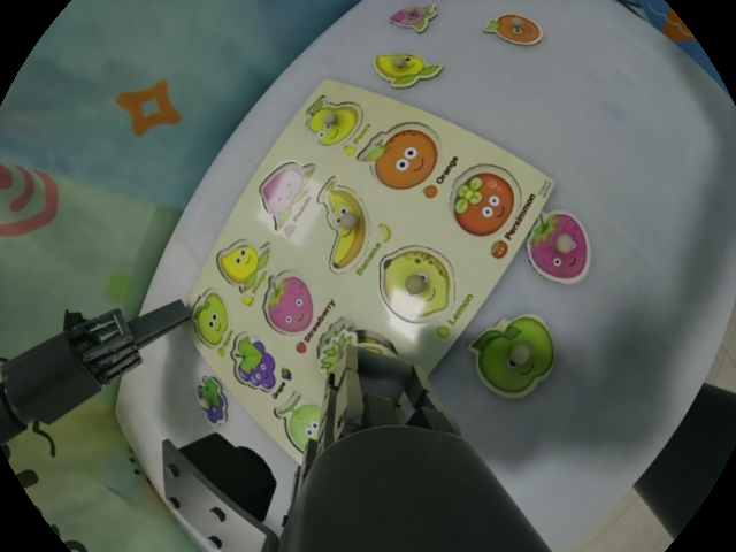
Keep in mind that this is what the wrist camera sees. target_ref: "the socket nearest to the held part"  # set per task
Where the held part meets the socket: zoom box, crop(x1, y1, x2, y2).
crop(280, 290, 450, 460)
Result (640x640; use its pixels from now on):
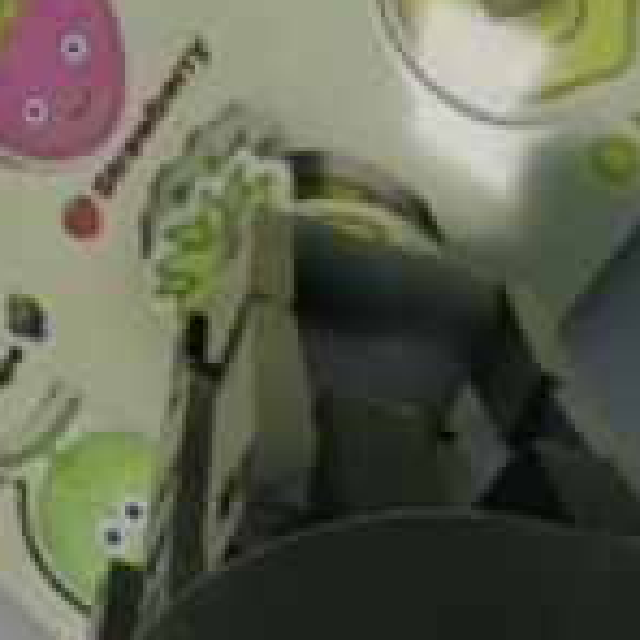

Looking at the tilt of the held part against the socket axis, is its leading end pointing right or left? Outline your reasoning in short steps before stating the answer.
Leading end at (308, 307)
10 mm back along its center line: (291, 322)
If it were straight, that would be at (289, 321)
The difference has a component of 2.9 px right
At about 5.43 px/mm, that's 2.9 / 5.43 = 0.5 mm
Its rear end leans asin(0.5 / 10) = 3° that way, so its leading end points left
=> Left

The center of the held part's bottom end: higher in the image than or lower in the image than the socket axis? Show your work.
Leading end at (308, 307), socket at (290, 262)
Gap along the axis ≈ 5.4 mm
Pushed straight in, it lands at (318, 301)
Its miss has a component of 36.4 px down in the image
Scale that way ≈ 5.12 px/mm
Offset = 36.4 / 5.12 = 7.1 mm
=> Lower

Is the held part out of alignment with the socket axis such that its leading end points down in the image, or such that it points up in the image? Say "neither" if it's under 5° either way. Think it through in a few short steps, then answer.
Leading end at (308, 307)
10 mm back along its center line: (291, 322)
If it were straight, that would be at (289, 321)
The difference has a component of 1.3 px down in the image
At about 5.46 px/mm, that's 1.3 / 5.46 = 0.2 mm
Its rear end leans asin(0.2 / 10) = 1° that way, so its leading end points up in the image
=> neither

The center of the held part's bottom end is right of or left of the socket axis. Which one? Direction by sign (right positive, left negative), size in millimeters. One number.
5.5

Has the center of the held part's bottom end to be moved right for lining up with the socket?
No
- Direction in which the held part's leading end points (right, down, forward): [0.27, 0.06, 0.96]
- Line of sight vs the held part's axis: 23°
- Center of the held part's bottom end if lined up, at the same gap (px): (280, 268)
